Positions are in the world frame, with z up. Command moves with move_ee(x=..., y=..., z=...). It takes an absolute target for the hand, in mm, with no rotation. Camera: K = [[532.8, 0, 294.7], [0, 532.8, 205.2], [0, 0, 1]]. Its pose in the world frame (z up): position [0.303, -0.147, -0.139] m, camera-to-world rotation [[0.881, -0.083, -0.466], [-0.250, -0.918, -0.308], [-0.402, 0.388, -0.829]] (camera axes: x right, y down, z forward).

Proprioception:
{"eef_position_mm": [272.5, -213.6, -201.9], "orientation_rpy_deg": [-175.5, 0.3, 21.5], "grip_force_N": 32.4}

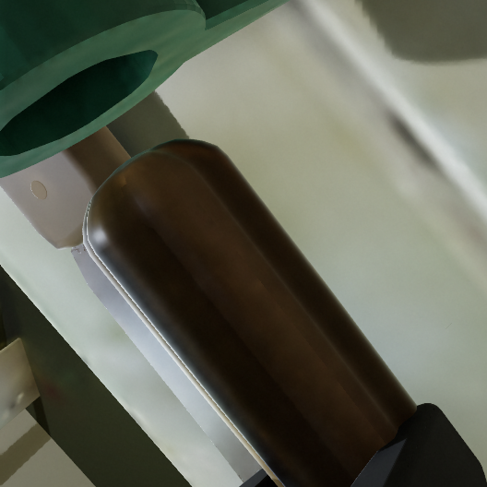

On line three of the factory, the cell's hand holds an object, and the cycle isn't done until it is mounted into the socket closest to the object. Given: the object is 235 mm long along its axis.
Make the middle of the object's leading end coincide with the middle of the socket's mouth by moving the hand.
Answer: move_ee(x=265.5, y=-205.1, z=-205.0)
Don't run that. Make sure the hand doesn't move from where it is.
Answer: move_ee(x=272.5, y=-213.6, z=-201.9)
